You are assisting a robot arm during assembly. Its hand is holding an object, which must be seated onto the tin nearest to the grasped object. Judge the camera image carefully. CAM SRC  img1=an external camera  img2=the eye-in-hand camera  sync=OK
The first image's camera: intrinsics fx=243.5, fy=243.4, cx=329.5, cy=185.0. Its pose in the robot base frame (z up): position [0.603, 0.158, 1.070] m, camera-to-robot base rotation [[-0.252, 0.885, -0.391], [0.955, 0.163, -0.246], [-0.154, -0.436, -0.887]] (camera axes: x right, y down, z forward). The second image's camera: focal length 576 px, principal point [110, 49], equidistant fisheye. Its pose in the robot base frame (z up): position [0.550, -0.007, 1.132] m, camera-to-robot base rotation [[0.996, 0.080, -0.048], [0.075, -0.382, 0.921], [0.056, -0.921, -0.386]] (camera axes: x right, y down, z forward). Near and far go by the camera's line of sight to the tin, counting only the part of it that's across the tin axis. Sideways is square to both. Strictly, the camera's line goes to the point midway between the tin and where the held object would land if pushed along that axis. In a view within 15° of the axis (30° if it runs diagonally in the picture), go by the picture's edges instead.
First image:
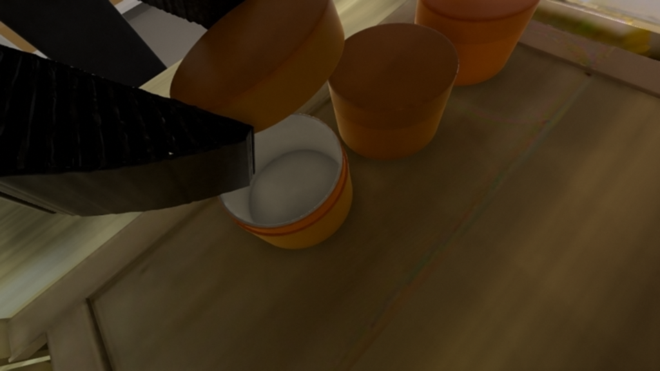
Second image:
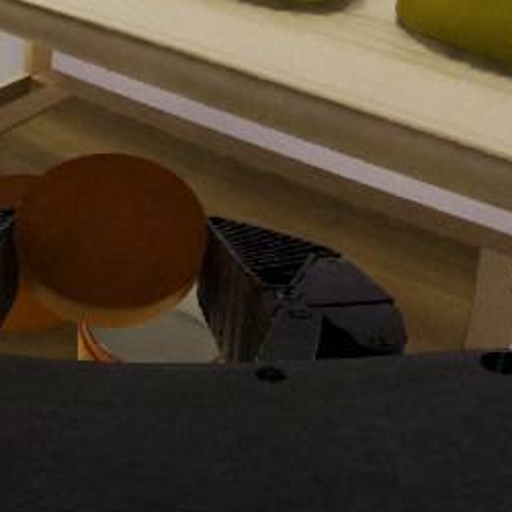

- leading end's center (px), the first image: [265, 71]
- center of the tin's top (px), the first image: [277, 163]
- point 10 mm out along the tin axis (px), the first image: [267, 148]
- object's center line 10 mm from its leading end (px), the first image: [244, 40]
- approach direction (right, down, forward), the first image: [0.15, 0.44, 0.89]
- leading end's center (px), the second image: [110, 245]
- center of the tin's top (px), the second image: [163, 308]
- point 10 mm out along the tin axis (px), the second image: [167, 286]
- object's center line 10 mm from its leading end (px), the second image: [111, 225]
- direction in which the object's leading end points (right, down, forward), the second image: [-0.03, 0.79, 0.61]
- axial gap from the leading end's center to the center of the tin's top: 25.6 mm
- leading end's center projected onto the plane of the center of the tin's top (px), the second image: [105, 305]
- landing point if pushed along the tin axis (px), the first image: [290, 125]
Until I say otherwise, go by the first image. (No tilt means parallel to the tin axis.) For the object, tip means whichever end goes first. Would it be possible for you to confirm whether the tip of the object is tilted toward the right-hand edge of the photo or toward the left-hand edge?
It is tilted toward the right-hand edge.
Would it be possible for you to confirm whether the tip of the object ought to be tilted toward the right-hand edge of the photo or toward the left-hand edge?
It ought to be tilted toward the left-hand edge.
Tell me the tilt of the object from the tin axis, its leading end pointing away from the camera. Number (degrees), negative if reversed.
-10
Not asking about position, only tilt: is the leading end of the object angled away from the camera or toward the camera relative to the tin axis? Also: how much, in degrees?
toward, 10 deg
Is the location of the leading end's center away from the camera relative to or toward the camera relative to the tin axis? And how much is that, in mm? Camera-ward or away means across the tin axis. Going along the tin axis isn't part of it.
away, 13.7 mm
